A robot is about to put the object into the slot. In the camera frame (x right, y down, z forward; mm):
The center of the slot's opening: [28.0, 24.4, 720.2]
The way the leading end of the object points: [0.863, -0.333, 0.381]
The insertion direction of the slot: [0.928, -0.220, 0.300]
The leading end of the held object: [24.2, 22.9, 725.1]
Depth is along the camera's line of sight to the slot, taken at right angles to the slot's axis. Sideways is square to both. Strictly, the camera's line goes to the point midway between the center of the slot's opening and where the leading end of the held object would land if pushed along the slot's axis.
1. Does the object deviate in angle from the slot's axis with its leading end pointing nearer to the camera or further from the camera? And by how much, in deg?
4.8 degrees further
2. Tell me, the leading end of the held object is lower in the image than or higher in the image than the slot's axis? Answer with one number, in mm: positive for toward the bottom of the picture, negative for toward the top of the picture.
-2.5
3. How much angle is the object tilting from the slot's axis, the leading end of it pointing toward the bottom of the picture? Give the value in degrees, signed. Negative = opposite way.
-7.4
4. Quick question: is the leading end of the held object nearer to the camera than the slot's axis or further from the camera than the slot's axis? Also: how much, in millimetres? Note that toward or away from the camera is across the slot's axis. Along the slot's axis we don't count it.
5.6 mm further
